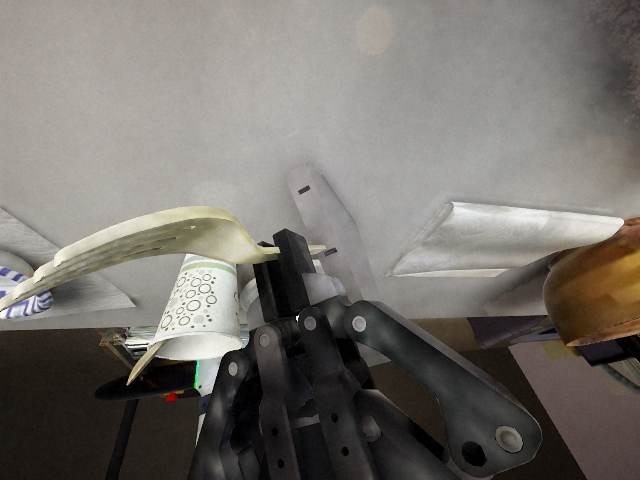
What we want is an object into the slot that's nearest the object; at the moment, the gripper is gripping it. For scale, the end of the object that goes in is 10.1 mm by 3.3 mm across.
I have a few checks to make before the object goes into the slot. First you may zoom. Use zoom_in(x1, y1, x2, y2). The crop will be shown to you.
zoom_in(290, 210, 390, 310)
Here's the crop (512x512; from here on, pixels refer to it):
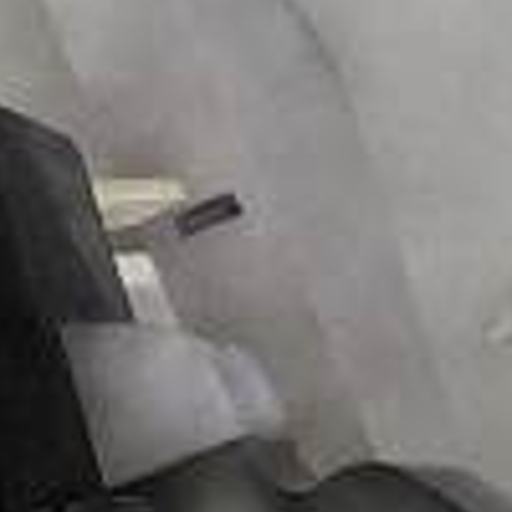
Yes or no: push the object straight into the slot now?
No. Roll the object 3 deg clockwise, as seen from its rear end. Shift the object 3 mm toward the bottom of the picture and 4 mm toward the viewer. Then slide it straight in.
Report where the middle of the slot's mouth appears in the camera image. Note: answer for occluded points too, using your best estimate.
(206, 214)
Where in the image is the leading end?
(154, 202)
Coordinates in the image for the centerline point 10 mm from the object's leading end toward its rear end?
(132, 204)
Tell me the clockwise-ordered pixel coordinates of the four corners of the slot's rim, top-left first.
(171, 216), (232, 189), (242, 212), (181, 239)
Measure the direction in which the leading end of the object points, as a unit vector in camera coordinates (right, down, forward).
[0.31, 0.01, 0.95]
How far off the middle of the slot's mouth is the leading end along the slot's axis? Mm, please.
Hard to tell from this far: probably 0 to 18 mm. A closer look would settle it.
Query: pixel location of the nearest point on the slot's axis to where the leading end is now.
(182, 218)
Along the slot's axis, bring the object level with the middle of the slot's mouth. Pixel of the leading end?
(180, 199)
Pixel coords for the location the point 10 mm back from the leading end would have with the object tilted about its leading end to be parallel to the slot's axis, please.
(131, 205)
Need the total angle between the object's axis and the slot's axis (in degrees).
1
